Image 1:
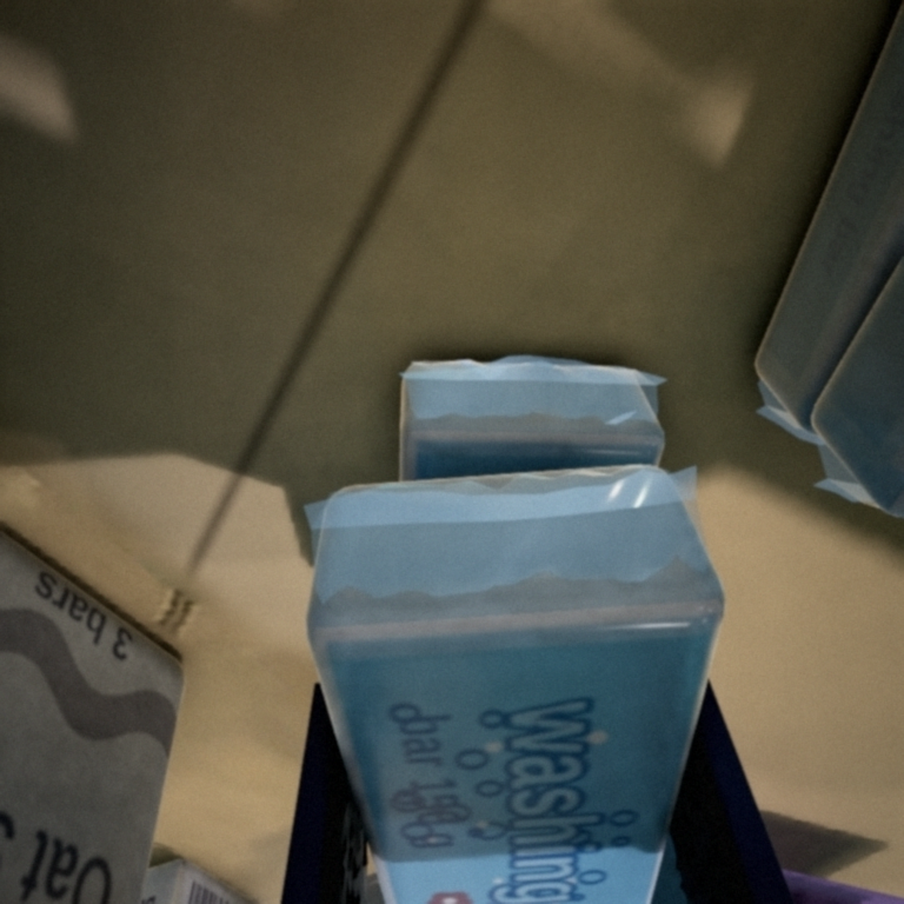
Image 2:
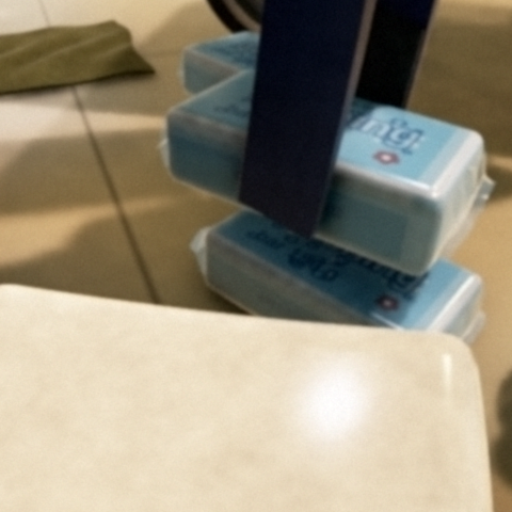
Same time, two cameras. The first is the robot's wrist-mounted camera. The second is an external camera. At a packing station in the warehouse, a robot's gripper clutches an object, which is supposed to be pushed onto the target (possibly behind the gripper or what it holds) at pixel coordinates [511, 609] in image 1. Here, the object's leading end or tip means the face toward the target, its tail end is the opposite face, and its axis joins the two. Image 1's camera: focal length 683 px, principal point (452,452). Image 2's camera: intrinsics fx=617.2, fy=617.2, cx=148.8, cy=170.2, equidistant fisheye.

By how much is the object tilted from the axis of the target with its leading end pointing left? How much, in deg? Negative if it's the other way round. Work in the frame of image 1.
0
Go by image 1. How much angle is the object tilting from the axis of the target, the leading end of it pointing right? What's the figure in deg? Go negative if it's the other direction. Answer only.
0
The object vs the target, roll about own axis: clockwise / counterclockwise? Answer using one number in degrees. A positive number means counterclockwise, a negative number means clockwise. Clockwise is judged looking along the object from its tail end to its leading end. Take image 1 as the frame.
+7
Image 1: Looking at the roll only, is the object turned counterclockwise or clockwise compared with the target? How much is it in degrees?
counterclockwise, 7°
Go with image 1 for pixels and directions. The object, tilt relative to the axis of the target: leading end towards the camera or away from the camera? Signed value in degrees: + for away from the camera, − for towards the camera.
0
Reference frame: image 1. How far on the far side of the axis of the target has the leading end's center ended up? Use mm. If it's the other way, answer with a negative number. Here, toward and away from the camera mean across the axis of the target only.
-11.0
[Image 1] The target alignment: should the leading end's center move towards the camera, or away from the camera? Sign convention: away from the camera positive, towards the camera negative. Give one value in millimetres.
+11.0
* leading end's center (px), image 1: (502,667)
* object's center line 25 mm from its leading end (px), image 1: (518,800)
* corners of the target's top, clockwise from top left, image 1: (408,435), (666,440), (581,727), (402,728)
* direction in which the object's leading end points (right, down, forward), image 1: [-0.04, -0.59, 0.81]
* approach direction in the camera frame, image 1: [-0.04, -0.59, 0.81]
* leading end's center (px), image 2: (319,194)
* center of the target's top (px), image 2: (343,252)
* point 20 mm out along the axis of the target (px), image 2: (350,206)
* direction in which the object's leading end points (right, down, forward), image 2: [0.06, 0.87, 0.50]
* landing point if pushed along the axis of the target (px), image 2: (312,247)
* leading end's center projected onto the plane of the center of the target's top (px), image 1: (492,577)
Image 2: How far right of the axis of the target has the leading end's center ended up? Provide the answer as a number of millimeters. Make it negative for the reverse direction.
-11.5
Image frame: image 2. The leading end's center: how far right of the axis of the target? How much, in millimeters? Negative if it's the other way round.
-11.5
